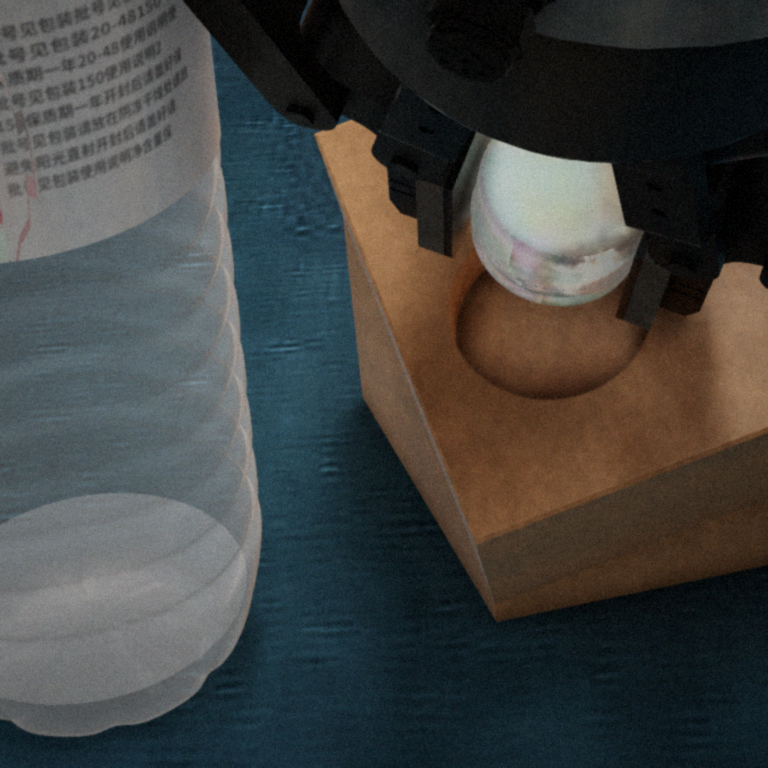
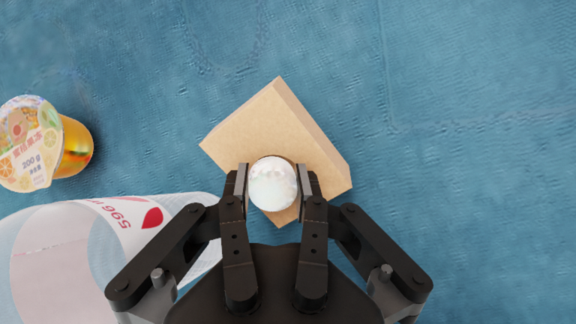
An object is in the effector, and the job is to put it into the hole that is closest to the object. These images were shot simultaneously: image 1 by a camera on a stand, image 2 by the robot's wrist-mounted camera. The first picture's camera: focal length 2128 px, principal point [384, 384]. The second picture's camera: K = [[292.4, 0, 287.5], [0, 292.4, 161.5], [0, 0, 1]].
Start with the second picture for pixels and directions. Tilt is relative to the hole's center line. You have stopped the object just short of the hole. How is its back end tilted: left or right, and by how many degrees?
Right, 10°

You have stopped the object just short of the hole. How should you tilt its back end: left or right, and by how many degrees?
Left, 10°

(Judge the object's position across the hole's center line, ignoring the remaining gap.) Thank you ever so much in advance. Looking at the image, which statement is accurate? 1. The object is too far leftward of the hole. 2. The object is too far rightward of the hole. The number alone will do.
1

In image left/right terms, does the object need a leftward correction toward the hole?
No

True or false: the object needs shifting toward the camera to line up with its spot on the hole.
False

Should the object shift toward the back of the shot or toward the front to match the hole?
Toward the back

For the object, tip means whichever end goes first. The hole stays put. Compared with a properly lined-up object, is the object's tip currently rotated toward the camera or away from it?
The tip is rotated 5° away from the camera.

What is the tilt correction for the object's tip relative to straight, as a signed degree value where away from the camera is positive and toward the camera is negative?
-5°
